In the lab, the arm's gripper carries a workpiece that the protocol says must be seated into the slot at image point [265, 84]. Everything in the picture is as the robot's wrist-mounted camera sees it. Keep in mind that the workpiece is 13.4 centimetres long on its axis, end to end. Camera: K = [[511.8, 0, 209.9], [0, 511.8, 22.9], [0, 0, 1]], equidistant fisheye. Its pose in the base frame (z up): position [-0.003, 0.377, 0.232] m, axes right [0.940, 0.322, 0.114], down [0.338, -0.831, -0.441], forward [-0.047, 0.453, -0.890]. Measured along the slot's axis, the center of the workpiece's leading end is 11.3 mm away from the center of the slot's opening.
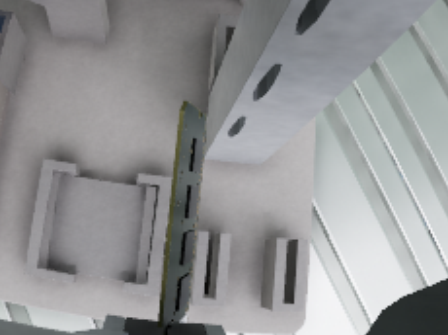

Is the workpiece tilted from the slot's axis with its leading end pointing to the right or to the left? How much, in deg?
right, 1°
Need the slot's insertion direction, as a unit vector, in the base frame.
[-0.24, 0.97, 0.00]
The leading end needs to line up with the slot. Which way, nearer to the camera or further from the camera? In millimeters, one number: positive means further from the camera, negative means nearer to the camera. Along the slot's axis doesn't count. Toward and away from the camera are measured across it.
+6.6
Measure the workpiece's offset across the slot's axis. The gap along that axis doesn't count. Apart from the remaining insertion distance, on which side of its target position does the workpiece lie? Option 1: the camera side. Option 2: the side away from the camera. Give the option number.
1
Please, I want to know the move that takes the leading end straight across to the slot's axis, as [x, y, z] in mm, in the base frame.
[19.7, 4.8, -4.0]
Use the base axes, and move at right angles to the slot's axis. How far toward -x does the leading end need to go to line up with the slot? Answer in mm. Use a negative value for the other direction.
-19.7
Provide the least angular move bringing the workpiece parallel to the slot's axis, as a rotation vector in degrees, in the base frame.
[-9, -2, -1]
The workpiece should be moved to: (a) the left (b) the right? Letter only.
b
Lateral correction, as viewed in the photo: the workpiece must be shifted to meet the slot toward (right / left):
Right
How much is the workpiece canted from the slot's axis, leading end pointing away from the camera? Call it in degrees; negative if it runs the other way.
-9
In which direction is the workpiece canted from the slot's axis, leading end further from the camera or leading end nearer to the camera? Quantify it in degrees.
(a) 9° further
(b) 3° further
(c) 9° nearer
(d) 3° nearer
c
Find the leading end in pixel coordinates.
(195, 108)
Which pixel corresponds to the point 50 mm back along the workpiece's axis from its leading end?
(177, 285)
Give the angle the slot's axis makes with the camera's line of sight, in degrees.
69°
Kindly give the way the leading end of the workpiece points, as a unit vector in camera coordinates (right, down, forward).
[0.10, -0.95, 0.30]
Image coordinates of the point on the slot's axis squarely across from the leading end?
(263, 120)
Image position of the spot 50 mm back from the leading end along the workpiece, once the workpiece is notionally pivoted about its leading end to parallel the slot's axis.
(176, 289)
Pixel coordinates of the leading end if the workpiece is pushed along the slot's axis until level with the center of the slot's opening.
(199, 70)
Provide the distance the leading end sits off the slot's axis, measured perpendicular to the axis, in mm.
20.6 mm
